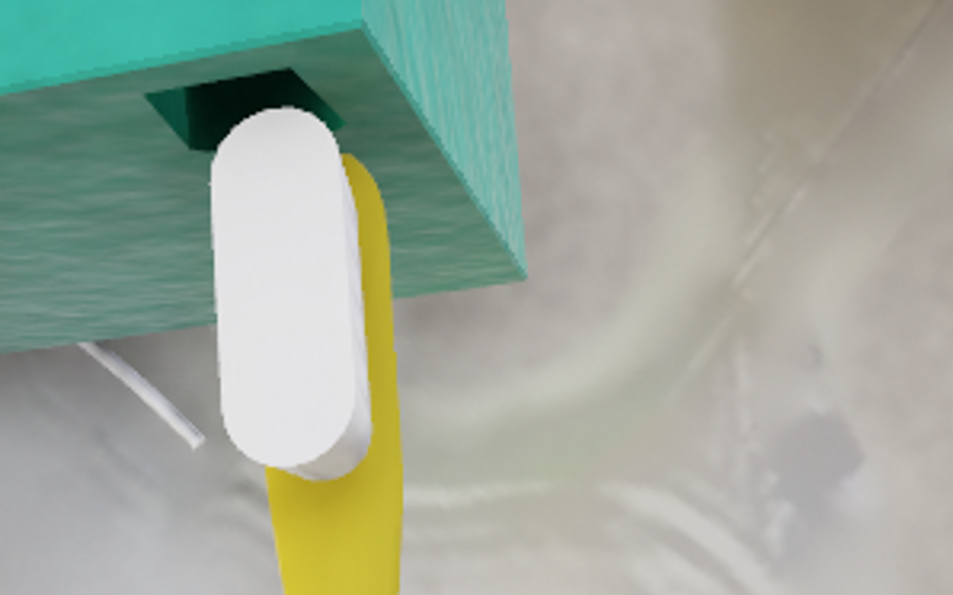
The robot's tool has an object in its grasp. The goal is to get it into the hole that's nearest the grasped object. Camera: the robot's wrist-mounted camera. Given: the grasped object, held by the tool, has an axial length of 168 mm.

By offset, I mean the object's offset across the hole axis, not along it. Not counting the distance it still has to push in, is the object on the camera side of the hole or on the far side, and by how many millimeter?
On the camera side, 1.6 mm.

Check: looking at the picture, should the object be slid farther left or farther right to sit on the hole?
Farther left

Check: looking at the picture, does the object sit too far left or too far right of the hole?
Too far right

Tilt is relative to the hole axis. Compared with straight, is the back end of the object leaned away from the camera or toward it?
Toward the camera

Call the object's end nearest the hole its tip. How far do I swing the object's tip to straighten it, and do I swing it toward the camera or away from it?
7°, toward the camera

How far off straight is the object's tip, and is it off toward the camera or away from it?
7°, away from the camera
